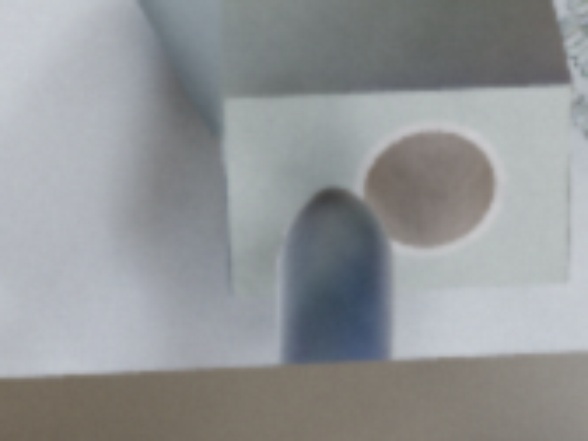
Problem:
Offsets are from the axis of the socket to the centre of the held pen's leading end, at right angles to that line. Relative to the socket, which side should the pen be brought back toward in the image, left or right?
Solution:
Right
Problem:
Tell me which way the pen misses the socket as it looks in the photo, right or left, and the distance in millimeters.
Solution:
Left, 11.2 millimeters
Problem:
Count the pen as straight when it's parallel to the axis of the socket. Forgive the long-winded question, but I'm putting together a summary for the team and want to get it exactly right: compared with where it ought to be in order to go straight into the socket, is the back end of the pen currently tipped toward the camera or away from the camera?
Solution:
Toward
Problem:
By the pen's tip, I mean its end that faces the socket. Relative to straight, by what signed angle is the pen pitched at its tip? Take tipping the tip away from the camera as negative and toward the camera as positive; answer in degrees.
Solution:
-5.4°
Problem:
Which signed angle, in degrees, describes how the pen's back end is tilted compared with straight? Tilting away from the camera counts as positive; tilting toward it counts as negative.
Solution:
-5.4°
